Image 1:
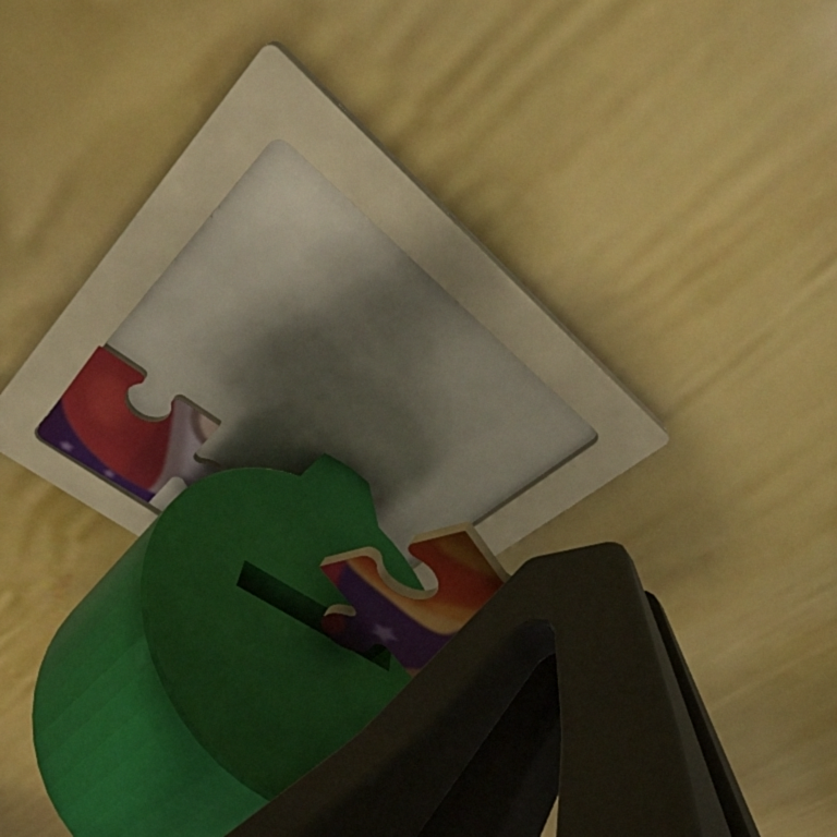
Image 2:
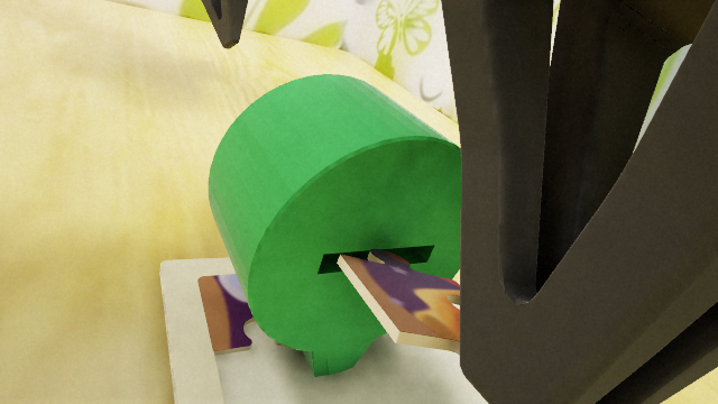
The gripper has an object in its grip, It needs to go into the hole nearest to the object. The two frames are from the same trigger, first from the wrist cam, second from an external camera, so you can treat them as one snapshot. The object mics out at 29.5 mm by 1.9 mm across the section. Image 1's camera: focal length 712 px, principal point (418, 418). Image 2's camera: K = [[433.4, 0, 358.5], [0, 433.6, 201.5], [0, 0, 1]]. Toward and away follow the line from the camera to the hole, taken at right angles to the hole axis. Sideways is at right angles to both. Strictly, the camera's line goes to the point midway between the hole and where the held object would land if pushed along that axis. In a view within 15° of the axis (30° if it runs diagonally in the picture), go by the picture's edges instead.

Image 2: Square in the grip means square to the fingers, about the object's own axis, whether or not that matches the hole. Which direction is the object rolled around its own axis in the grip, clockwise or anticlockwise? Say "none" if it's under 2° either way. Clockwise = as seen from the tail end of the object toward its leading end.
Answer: none
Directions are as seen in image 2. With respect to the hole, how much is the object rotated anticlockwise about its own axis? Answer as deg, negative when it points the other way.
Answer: -11
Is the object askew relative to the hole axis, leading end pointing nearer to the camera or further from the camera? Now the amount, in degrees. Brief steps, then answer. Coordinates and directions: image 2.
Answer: If it were straight, the object would be seen about 52° from end-on
It's seen about 32° from end-on
Its tail end leans 52 - 32 = 20° nearer to the camera, so its leading end points further from the camera
Answer: 20° further
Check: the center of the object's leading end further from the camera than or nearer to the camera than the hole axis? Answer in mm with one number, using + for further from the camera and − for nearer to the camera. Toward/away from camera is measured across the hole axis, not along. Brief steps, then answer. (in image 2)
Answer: Image 2: leading end at (380, 253), hole at (380, 258)
Image 1: leading end at (329, 631), hole at (318, 617)
Let g be the gap along the axis, d the offset away from image 2's camera, and s the offset to the right in image 2
s ≈ 0.8 mm
In image 2 it looks -0.9 mm out along the axis: 0.79 g + 0.61 d = -0.9
In image 1 it looks 3.1 mm across the axis (down is positive): -0.98 d - 0.2 s = 3.1
Solving: g = 1.4 mm, d = -3.3 mm
Answer: -3.3
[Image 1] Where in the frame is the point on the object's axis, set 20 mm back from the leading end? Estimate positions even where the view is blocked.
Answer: (416, 617)
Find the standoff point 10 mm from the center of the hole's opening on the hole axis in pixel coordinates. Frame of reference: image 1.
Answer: (353, 589)
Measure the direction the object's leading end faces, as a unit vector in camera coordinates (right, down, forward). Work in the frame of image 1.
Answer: [-0.76, 0.29, 0.58]
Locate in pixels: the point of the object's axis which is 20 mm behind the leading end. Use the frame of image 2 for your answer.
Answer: (419, 291)
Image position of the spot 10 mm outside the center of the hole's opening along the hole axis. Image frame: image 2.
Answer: (401, 285)
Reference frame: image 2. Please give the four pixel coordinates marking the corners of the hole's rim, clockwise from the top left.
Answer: (323, 254), (435, 245), (427, 262), (317, 274)
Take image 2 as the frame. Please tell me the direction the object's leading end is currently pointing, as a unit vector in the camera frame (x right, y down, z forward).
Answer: [-0.33, -0.27, 0.90]
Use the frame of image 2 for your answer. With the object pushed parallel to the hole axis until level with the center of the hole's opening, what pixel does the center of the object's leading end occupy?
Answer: (377, 249)
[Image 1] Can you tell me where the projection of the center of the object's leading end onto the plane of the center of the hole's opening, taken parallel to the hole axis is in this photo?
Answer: (324, 635)
